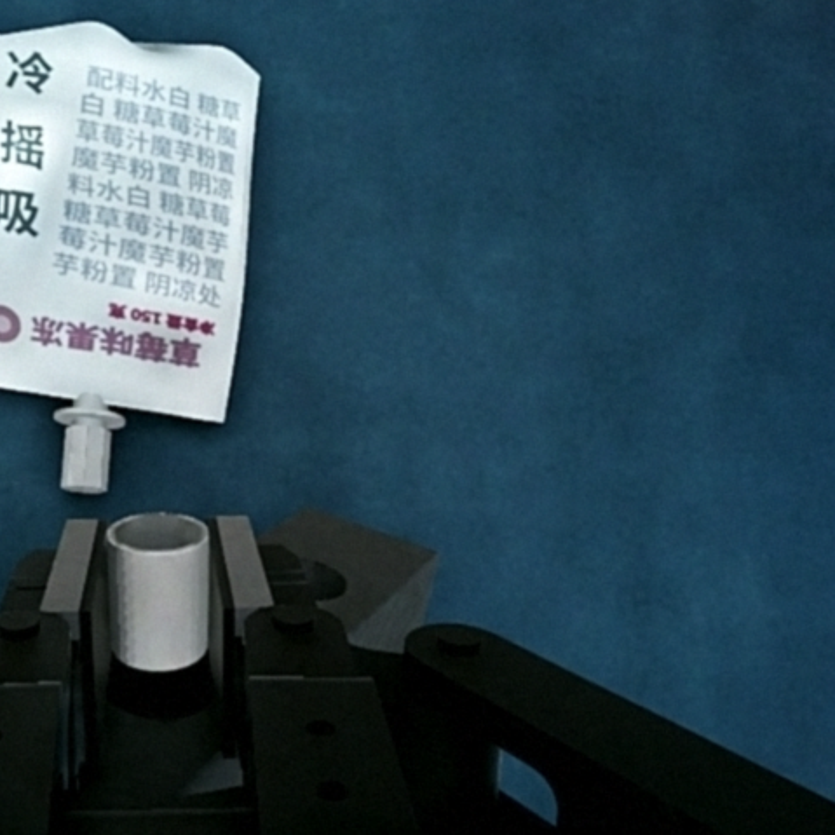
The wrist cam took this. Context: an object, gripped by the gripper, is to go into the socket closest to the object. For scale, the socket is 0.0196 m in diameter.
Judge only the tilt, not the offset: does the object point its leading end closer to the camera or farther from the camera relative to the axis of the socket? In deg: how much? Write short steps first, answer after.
If it were straight, the object would be seen about 59° from end-on
It's seen about 60° from end-on
Its back end leans 60 - 59 = 1° farther from the camera, so its leading end points closer to the camera
=> closer, 1°
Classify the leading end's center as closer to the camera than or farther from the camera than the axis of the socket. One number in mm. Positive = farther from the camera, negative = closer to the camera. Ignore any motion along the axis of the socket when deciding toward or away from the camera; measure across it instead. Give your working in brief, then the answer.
Leading end at [159, 646], socket at [156, 682]
Gap along the axis ≈ 5.8 mm
Pushed straight in, it lands at [155, 677]
Its miss has a component of 5.6 px farther from the camera
Scale that way ≈ 3.4 px/mm
Offset = 5.6 / 3.4 = 1.6 mm
=> 1.6
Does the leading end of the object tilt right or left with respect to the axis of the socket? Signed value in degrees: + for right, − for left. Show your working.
Leading end at [159, 646]
20 mm back along its center line: [158, 534]
If it were straight, that would be at [173, 536]
The difference has a component of 15.8 px left
At about 6.37 px/mm, that's 15.8 / 6.37 = 2.5 mm
Its back end leans asin(2.5 / 20) = 7° that way, so its leading end points right
=> 7
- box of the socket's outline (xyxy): [96, 650, 215, 719]
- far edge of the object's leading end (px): [162, 623]
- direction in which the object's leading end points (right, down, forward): [0.01, 0.95, 0.32]
